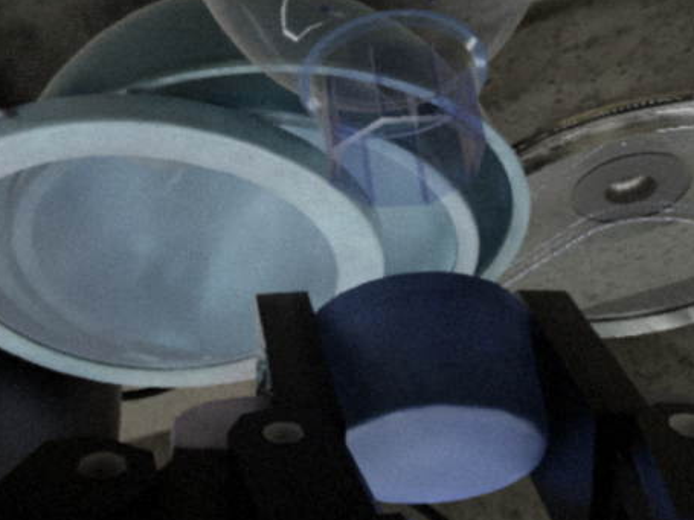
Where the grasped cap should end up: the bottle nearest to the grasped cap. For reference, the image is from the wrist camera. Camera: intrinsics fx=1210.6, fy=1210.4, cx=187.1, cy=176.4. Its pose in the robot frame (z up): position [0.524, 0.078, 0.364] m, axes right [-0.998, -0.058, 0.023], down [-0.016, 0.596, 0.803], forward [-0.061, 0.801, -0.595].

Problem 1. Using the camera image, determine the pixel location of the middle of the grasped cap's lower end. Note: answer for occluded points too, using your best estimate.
[414, 333]
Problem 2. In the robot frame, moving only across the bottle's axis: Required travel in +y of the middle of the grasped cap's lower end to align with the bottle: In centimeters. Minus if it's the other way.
0.3
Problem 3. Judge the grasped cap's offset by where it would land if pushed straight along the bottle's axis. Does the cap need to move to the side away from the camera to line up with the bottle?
Yes
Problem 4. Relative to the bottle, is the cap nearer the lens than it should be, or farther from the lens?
Nearer
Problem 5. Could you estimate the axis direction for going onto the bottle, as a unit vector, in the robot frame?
[0.00, 0.00, -1.00]
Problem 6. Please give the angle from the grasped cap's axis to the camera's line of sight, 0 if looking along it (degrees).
59°
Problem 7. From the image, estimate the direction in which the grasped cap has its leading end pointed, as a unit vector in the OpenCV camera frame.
[0.00, -0.78, 0.63]
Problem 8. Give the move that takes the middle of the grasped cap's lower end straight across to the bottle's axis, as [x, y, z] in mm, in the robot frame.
[-3.5, 2.8, 0.0]
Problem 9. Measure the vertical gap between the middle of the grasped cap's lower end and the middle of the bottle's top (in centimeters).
3.1 cm
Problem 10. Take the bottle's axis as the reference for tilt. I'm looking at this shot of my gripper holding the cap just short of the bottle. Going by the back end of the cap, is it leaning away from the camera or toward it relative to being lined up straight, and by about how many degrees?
Toward the camera, 3°
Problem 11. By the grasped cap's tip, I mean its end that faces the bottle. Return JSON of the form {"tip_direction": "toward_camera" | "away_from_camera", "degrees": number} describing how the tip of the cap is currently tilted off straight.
{"tip_direction": "away_from_camera", "degrees": 3}
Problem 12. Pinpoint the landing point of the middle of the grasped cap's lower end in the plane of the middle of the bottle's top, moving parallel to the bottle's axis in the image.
[387, 152]
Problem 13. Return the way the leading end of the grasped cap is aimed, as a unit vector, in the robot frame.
[-0.02, 0.04, -1.00]
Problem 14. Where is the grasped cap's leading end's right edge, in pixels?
[527, 319]
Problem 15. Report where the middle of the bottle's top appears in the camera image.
[406, 163]
